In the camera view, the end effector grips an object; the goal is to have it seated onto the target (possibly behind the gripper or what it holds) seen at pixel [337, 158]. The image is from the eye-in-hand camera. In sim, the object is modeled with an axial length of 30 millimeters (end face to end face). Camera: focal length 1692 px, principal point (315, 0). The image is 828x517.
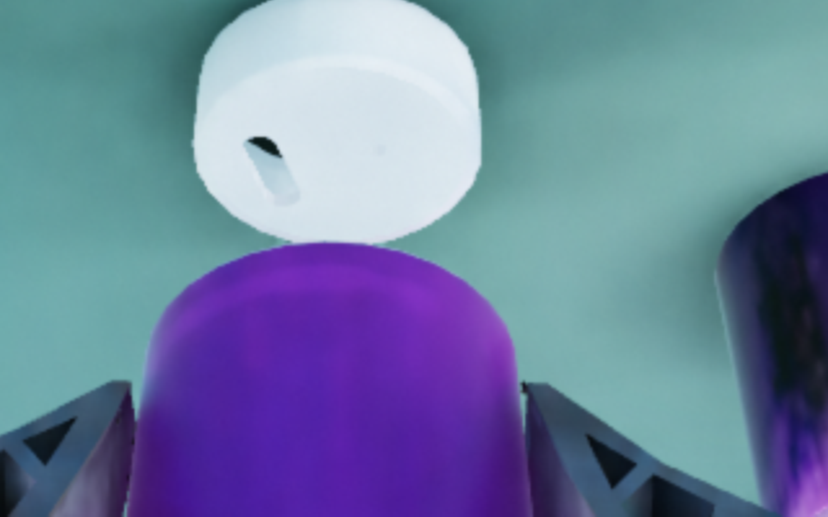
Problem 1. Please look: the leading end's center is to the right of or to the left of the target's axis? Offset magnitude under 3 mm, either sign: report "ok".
ok

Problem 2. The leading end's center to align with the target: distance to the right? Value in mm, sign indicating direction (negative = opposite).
0.4

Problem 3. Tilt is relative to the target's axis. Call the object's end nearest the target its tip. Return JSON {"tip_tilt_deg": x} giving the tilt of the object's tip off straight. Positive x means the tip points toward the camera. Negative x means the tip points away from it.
{"tip_tilt_deg": -5}

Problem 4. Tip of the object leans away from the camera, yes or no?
Yes

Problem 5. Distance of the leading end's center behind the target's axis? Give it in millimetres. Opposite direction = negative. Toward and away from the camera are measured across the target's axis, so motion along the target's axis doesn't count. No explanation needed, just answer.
4.1

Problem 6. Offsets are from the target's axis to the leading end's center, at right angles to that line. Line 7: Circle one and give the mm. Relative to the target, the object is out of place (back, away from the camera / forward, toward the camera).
Back, away from the camera, 4.1 mm
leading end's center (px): (330, 369)
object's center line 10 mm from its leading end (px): (329, 482)
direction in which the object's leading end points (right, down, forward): [0.01, -0.61, 0.79]

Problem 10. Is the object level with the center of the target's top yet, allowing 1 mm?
no
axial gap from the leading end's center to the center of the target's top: 17.1 mm
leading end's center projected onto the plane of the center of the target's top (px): (332, 192)
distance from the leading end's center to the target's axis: 4.2 mm
